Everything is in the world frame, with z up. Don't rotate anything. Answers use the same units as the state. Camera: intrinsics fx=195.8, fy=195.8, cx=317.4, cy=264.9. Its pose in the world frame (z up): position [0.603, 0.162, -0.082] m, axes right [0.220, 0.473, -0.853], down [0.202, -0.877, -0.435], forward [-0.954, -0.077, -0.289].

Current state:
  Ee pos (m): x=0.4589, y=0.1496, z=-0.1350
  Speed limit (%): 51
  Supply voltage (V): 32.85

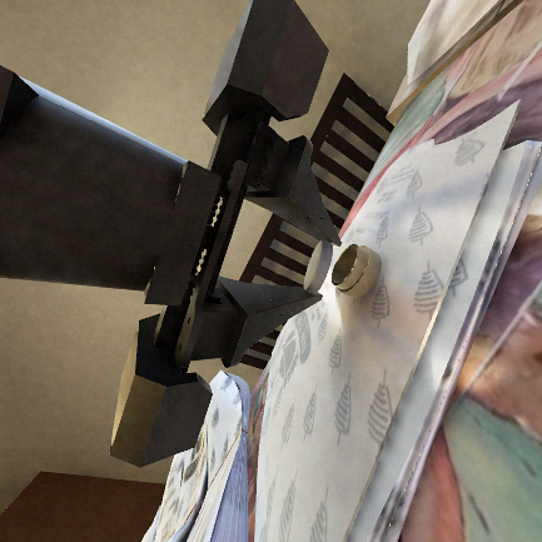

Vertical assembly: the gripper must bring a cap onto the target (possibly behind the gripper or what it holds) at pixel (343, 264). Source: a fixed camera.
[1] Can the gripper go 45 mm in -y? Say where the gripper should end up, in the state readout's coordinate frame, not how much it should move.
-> x=0.4589, y=0.1046, z=-0.1350
